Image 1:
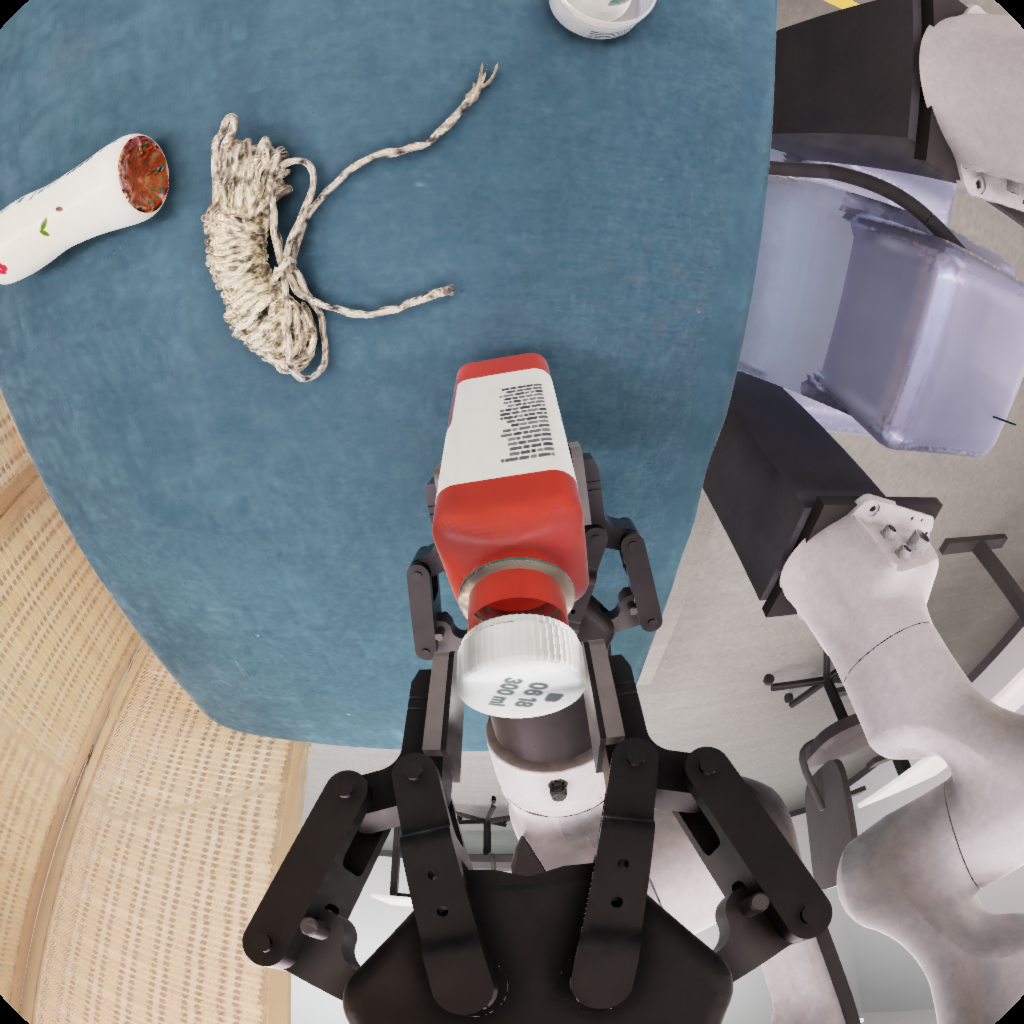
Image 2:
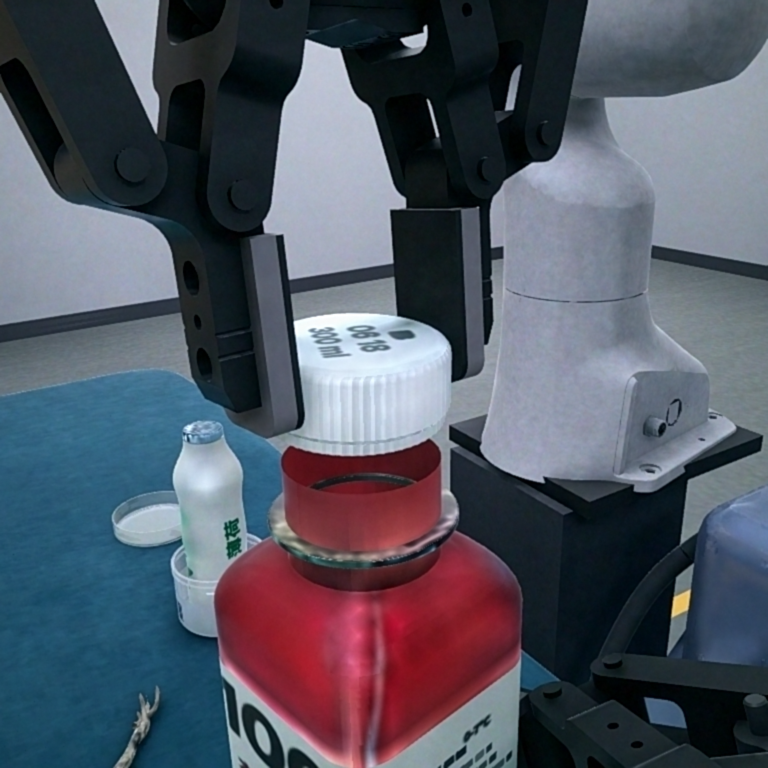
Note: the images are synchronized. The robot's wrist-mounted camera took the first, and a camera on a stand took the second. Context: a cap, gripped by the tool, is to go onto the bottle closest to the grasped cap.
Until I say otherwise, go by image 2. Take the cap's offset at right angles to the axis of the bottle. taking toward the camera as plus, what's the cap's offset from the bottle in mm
-1.9 mm

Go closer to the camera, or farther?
Closer.

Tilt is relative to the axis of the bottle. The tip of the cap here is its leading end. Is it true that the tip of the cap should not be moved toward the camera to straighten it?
No

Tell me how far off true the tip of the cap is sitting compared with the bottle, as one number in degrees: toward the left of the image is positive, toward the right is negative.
2°

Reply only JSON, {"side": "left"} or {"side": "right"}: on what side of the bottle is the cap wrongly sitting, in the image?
{"side": "left"}
